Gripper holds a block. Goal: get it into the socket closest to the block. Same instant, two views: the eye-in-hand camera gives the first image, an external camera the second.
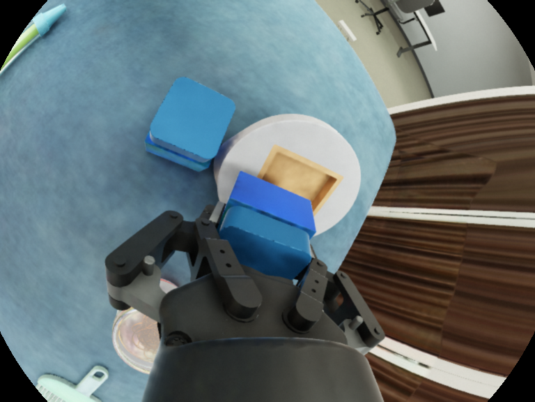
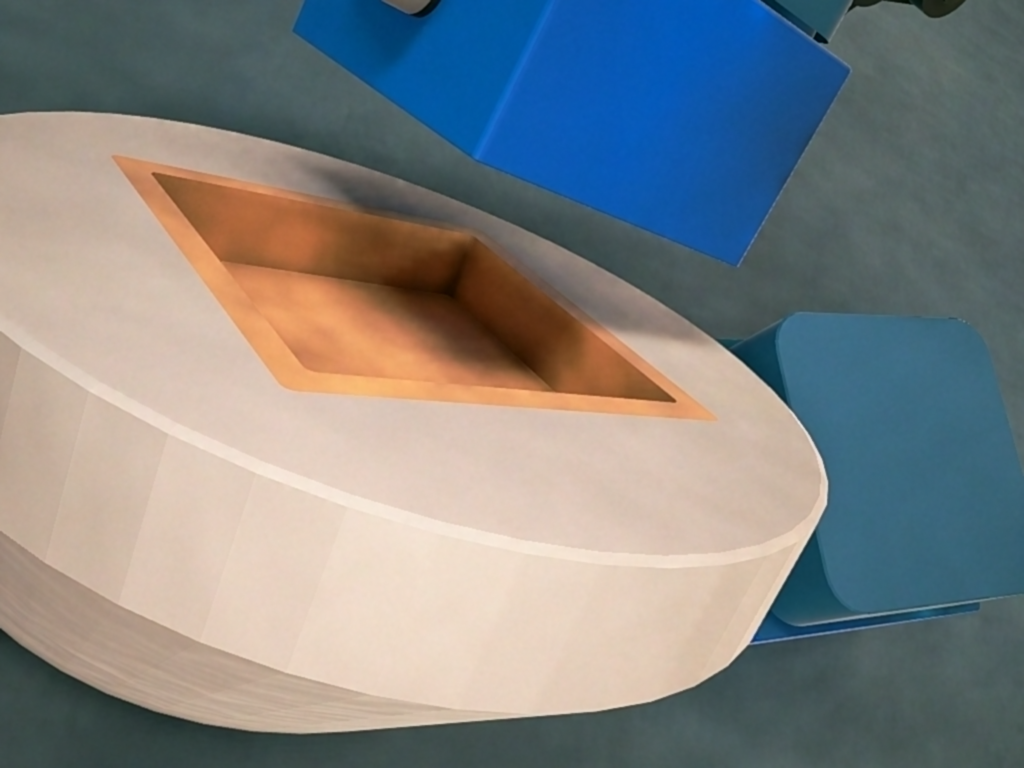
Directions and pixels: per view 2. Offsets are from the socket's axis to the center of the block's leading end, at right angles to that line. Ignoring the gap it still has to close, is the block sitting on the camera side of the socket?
No

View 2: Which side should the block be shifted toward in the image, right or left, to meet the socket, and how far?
Left, 7.9 mm

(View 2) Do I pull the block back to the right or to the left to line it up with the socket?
left

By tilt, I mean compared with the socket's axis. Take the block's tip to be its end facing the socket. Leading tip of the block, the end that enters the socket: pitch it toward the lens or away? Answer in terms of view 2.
Away

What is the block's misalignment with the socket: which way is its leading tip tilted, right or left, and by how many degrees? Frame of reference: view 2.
Left, 5 degrees

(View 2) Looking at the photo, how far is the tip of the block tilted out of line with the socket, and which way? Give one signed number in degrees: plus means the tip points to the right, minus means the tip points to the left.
-5°

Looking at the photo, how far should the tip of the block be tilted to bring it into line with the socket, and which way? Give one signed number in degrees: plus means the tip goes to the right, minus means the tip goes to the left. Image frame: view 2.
5°
